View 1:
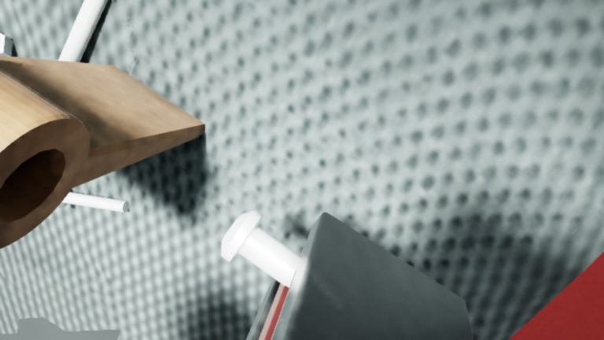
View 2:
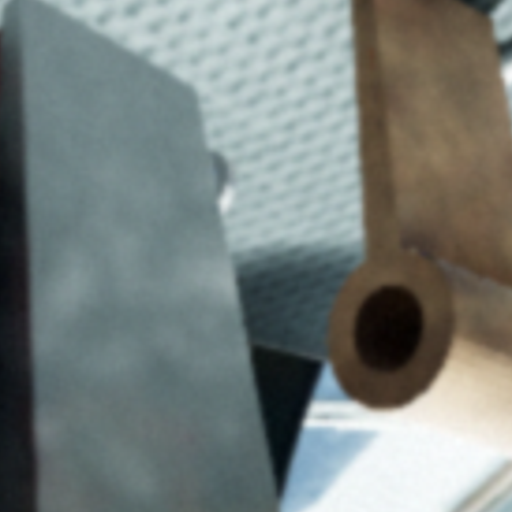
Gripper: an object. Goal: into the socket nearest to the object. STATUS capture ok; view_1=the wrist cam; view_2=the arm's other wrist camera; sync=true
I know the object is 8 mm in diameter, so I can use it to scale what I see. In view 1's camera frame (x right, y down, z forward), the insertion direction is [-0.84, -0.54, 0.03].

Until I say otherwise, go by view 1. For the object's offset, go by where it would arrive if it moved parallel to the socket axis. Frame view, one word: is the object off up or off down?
up
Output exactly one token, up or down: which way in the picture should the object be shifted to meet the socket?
down
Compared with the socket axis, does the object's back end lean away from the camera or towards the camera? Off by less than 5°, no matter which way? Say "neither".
neither
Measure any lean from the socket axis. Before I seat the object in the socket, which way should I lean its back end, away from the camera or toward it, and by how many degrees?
Toward the camera, by 2 degrees.
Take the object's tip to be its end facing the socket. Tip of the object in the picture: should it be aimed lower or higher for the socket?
lower
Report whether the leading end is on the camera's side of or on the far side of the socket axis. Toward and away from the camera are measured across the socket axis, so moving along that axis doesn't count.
Far side
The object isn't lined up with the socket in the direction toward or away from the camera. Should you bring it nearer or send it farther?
Nearer
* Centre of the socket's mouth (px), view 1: [31, 185]
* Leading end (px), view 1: [231, 227]
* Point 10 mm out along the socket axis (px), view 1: [101, 231]
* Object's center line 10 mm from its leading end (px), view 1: [289, 269]
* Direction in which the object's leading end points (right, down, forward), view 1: [-0.82, -0.58, 0.02]
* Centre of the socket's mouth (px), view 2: [387, 328]
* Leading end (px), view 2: [219, 191]
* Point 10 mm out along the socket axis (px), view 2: [324, 304]
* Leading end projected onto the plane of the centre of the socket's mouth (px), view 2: [354, 245]
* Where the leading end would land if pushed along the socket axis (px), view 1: [102, 144]
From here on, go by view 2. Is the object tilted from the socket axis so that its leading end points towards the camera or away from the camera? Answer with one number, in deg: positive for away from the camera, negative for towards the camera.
2
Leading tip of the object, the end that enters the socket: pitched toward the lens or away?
Away
